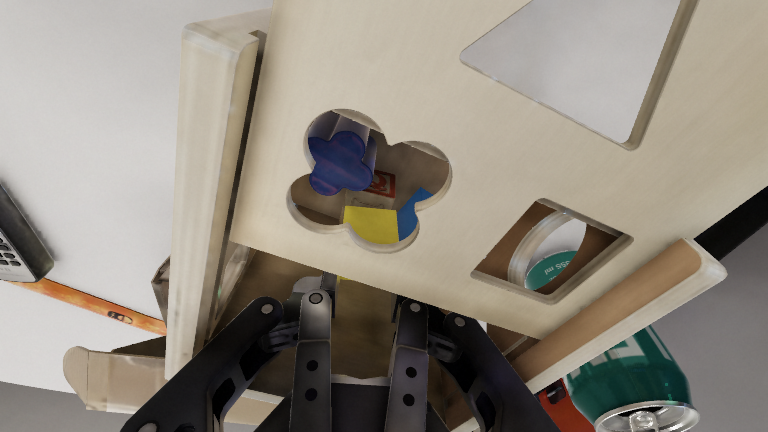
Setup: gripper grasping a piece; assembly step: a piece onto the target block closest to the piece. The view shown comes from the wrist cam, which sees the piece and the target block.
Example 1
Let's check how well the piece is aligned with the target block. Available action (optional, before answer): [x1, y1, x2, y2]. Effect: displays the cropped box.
[320, 140, 450, 270]
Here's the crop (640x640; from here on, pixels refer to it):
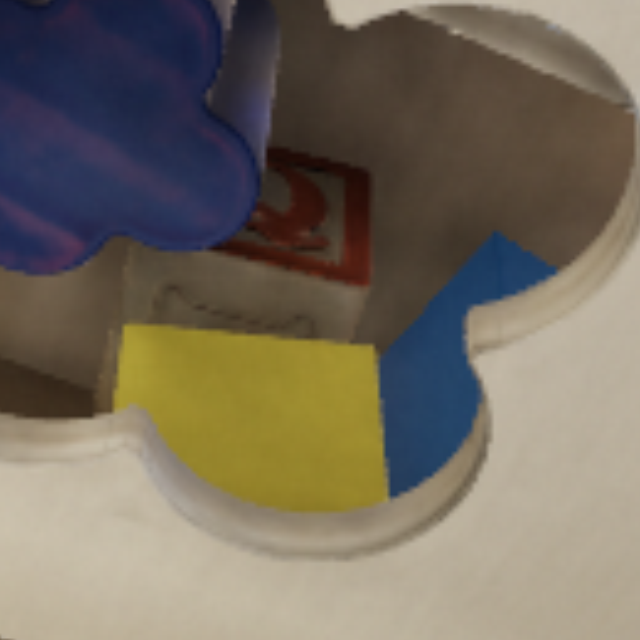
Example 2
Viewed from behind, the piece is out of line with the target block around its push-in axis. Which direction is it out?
Counterclockwise
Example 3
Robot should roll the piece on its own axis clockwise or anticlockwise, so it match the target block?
clockwise
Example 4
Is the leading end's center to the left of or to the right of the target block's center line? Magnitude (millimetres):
2.5 mm right
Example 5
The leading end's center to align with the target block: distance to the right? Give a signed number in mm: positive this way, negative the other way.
-2.5
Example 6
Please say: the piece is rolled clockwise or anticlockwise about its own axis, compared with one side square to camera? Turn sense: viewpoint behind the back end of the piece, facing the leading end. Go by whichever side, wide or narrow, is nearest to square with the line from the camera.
clockwise
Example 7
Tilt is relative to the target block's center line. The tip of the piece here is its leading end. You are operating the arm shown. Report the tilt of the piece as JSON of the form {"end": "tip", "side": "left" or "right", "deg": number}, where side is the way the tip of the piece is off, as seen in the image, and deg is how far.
{"end": "tip", "side": "left", "deg": 4}
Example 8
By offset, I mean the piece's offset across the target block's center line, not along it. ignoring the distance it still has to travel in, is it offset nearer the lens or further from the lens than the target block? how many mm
further from the lens, 3.6 mm
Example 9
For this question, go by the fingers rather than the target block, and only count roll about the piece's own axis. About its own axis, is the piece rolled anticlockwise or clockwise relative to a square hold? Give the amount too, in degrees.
2° clockwise
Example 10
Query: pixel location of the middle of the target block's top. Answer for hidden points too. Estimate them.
(226, 355)
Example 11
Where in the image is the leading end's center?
(237, 426)
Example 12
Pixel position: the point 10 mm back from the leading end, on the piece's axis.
(235, 482)
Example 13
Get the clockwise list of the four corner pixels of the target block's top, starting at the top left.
(133, 228), (372, 286), (308, 469), (89, 420)
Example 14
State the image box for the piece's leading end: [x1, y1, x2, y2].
[109, 319, 376, 522]
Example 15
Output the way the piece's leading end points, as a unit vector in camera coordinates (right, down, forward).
[-0.02, -0.64, 0.77]
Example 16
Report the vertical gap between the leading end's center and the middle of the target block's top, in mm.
9.6
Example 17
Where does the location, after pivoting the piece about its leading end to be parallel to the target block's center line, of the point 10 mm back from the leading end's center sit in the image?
(230, 479)
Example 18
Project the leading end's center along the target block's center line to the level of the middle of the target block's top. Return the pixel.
(242, 380)
